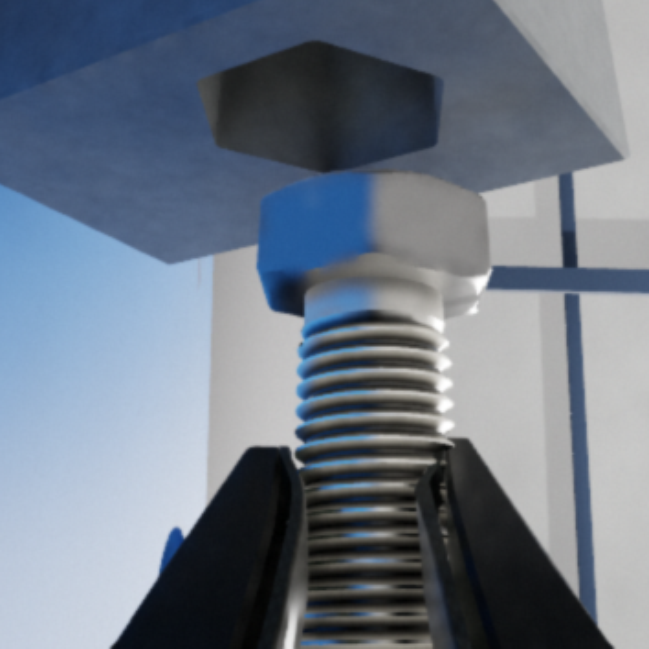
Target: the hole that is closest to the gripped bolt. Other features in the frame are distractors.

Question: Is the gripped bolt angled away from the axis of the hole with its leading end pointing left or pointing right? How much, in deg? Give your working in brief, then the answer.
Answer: Leading end at [372, 209]
30 mm back along its center line: [375, 502]
If it were straight, that would be at [377, 501]
The difference has a component of 2.0 px left
At about 10.51 px/mm, that's 2.0 / 10.51 = 0.2 mm
Its rear end leans asin(0.2 / 30) = 0° that way
So: 0 deg
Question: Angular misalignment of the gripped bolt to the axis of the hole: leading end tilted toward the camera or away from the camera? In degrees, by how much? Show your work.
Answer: If it were straight, the gripped bolt would be seen about 66° from end-on
It's seen about 68° from end-on
Its rear end leans 68 - 66 = 2° away from the camera, so its leading end points toward the camera
So: 2 deg toward
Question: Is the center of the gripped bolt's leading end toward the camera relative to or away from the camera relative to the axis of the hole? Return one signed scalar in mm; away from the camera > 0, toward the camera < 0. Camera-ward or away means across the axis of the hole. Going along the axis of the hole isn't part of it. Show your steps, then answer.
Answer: Leading end at [372, 209], hole at [322, 114]
Gap along the axis ≈ 11.0 mm
Pushed straight in, it lands at [370, 122]
Its miss has a component of 7.7 px away from the camera
Scale that way ≈ 4.14 px/mm
Offset = 7.7 / 4.14 = 1.9 mm
So: 1.9
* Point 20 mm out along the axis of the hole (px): [320, 280]
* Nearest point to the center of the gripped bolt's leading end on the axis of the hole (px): [321, 201]
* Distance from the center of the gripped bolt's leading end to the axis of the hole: 5.9 mm
